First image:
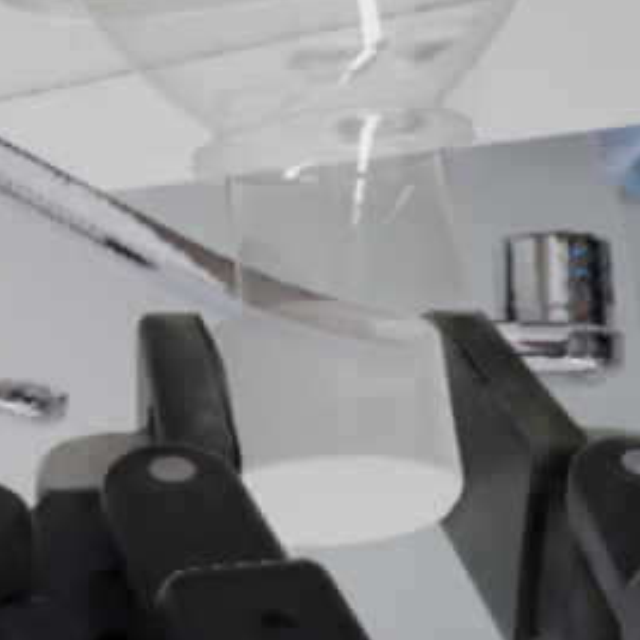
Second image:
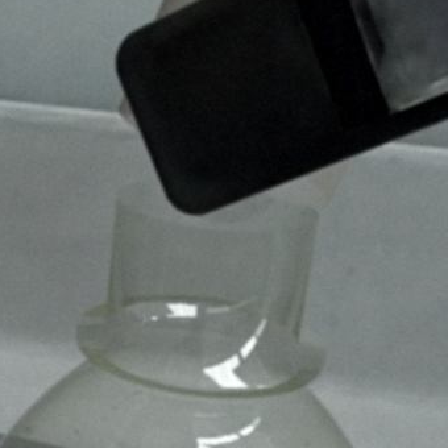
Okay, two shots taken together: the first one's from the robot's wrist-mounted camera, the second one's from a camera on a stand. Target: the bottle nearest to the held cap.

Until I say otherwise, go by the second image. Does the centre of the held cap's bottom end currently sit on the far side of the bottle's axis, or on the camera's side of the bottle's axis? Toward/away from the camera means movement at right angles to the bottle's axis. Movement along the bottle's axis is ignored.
far side

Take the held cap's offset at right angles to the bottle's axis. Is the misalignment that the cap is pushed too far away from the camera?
Yes

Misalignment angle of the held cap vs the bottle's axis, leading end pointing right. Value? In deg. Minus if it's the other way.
-18

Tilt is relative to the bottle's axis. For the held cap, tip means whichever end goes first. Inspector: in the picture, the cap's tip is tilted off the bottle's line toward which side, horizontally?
Left
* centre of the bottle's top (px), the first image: (332, 160)
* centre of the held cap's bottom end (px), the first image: (311, 356)
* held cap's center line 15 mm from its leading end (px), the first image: (325, 482)
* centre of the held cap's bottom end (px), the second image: (224, 153)
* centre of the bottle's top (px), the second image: (201, 332)
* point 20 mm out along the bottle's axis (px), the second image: (218, 183)
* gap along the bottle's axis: 23 mm
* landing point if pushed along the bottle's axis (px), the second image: (204, 319)
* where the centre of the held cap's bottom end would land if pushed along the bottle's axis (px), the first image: (287, 166)
